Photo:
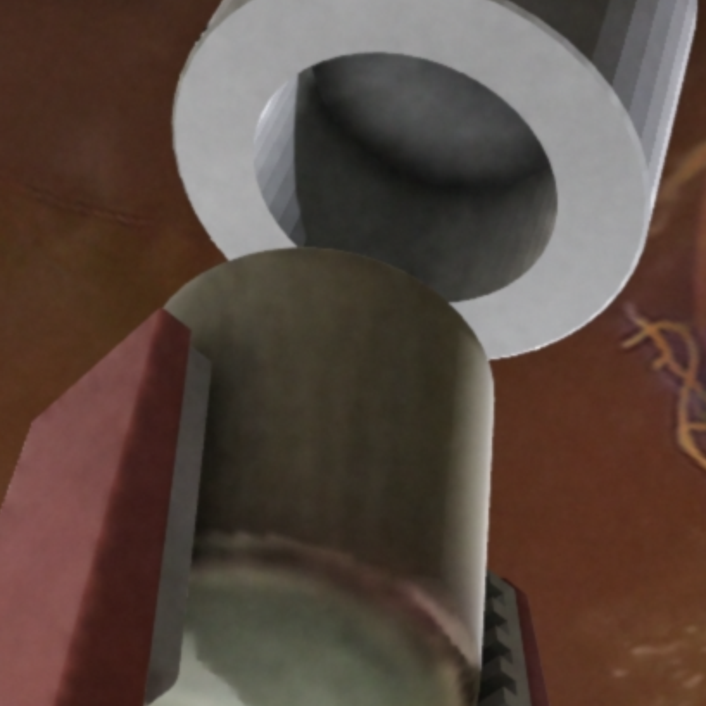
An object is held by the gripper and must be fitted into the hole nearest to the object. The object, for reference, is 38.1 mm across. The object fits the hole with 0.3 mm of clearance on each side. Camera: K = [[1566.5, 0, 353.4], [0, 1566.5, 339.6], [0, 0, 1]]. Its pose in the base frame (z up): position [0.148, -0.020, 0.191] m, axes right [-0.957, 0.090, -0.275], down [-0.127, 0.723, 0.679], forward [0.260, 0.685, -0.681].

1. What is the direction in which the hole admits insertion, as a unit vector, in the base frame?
[0.00, 0.00, -1.00]
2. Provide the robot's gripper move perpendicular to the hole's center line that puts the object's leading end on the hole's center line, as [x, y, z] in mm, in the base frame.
[-0.4, -0.3, 0.0]
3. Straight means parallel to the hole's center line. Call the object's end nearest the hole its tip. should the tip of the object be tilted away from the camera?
no
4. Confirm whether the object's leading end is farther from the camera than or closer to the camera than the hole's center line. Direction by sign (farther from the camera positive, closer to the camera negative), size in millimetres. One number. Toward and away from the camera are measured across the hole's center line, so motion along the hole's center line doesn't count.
0
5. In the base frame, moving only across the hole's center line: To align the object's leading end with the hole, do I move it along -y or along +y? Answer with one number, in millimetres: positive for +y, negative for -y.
0
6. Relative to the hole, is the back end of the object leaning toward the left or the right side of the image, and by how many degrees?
Toward the right side, 9 degrees
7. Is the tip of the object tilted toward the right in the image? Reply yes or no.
no
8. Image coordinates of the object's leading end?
(319, 379)
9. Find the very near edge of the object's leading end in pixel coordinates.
(369, 249)
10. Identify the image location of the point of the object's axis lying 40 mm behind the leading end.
(266, 676)
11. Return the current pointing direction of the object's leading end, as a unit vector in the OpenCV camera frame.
[0.10, -0.65, 0.75]
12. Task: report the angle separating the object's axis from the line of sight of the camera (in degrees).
43°
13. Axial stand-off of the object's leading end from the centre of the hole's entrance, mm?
34 mm
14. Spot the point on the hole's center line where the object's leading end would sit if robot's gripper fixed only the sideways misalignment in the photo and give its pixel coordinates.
(322, 378)
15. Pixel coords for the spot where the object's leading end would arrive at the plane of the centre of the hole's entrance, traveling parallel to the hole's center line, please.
(399, 187)
